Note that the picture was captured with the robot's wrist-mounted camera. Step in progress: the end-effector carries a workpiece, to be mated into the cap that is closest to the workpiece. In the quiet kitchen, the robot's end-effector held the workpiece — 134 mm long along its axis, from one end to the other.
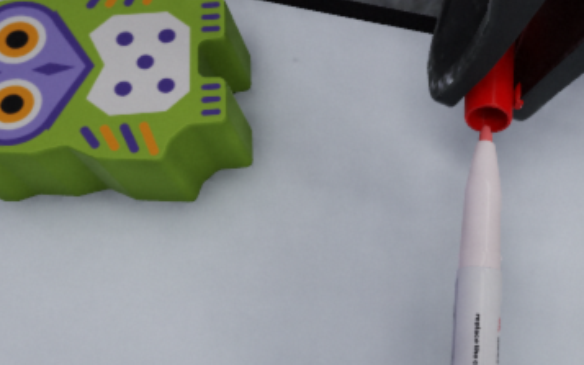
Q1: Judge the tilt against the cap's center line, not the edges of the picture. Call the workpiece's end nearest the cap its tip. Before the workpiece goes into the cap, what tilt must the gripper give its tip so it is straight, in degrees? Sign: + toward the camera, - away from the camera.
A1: -8°

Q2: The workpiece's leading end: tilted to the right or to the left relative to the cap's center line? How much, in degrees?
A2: Right, 1°

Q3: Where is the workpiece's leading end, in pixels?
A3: (486, 126)

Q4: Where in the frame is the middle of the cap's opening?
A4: (488, 119)

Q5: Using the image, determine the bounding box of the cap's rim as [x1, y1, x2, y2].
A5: [468, 106, 508, 131]

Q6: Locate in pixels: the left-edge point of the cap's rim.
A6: (468, 118)

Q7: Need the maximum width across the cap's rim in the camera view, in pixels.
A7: 40 px

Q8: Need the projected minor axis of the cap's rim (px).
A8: 25 px

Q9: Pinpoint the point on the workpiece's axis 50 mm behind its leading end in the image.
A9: (475, 352)

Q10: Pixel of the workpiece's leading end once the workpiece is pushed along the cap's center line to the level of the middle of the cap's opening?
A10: (486, 119)

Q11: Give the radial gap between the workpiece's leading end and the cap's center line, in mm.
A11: 0.3 mm
